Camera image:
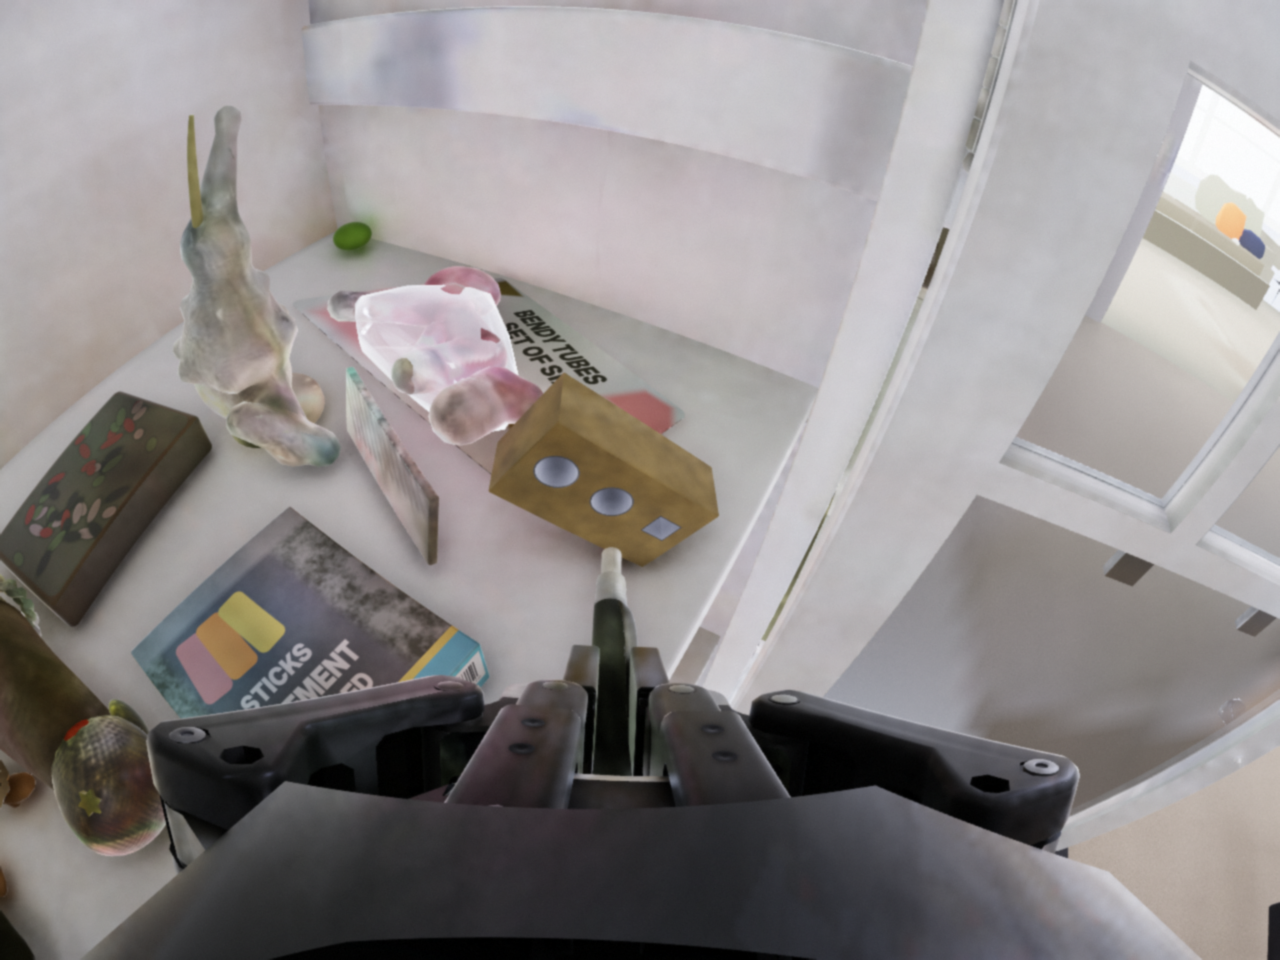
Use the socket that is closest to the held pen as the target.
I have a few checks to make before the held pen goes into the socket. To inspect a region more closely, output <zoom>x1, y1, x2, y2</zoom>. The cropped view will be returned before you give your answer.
<zoom>470, 460, 700, 690</zoom>
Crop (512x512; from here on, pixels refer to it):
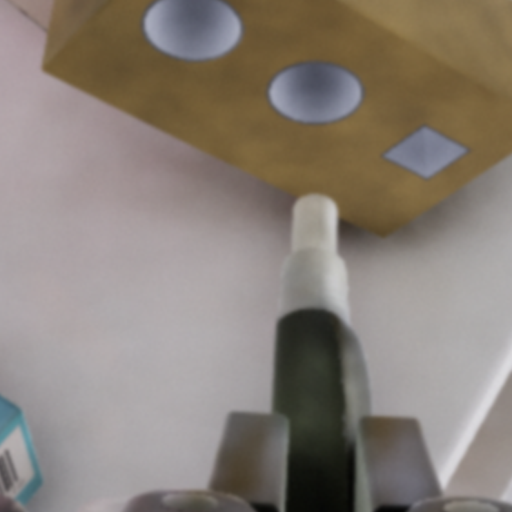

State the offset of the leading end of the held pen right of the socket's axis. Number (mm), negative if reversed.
0.0

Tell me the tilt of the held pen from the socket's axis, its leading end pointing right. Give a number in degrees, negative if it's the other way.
0

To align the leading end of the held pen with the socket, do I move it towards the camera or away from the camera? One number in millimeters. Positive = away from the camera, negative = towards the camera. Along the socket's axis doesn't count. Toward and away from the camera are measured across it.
-0.3

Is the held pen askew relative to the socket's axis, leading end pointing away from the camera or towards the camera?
Away

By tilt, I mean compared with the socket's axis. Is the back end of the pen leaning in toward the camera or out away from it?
toward

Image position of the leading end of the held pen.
[315, 207]

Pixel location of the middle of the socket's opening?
[315, 93]

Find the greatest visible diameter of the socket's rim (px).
91

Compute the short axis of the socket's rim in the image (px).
59

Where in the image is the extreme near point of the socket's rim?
[315, 63]

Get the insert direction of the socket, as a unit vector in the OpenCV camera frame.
[-0.03, -0.74, 0.68]

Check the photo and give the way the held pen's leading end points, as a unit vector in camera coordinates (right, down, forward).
[-0.03, -0.64, 0.77]

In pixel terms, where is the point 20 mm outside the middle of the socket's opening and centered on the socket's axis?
[315, 201]

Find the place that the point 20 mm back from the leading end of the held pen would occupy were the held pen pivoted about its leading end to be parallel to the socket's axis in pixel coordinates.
[315, 330]

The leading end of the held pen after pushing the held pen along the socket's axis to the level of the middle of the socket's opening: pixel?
[315, 95]
